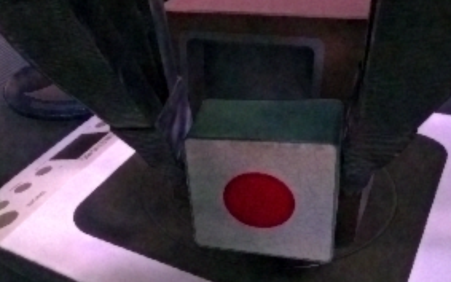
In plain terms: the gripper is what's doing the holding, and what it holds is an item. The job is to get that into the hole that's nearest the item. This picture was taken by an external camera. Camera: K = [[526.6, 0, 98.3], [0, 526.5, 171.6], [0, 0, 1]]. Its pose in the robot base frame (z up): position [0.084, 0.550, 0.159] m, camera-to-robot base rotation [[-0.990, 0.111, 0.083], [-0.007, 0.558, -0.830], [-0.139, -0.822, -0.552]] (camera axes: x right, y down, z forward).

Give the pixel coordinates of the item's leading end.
(270, 156)

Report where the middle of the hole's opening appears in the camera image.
(245, 101)

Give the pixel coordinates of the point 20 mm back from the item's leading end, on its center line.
(259, 197)

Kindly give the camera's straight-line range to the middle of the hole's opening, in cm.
17.2 cm

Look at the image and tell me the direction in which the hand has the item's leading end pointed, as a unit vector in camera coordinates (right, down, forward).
[0.39, -0.56, 0.73]

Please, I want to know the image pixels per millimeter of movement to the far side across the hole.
2.8

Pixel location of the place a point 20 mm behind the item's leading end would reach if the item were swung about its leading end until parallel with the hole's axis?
(247, 194)

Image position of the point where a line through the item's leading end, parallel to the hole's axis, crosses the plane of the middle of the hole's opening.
(283, 134)

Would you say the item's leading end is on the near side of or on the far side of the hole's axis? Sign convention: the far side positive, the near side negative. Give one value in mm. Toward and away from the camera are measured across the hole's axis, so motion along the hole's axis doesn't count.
3

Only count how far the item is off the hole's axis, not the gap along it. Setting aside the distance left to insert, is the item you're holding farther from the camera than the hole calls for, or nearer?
Farther

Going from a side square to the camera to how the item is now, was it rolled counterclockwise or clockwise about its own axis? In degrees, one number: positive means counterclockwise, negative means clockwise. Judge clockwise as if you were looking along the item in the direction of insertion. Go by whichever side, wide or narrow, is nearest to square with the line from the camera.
13

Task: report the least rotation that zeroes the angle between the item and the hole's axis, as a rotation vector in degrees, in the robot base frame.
[0, 0, -9]

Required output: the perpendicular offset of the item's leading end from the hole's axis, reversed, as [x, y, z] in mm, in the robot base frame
[10.3, -6.3, 9.4]

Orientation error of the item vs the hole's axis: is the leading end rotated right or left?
left

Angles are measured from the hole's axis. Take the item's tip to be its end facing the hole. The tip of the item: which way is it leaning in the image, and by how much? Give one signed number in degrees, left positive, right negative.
8°

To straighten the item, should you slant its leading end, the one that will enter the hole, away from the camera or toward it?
toward

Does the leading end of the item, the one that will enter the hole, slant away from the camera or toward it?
away

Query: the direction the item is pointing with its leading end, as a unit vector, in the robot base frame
[-0.38, -0.92, 0.01]

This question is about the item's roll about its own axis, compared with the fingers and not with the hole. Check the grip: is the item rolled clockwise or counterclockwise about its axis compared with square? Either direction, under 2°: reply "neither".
neither
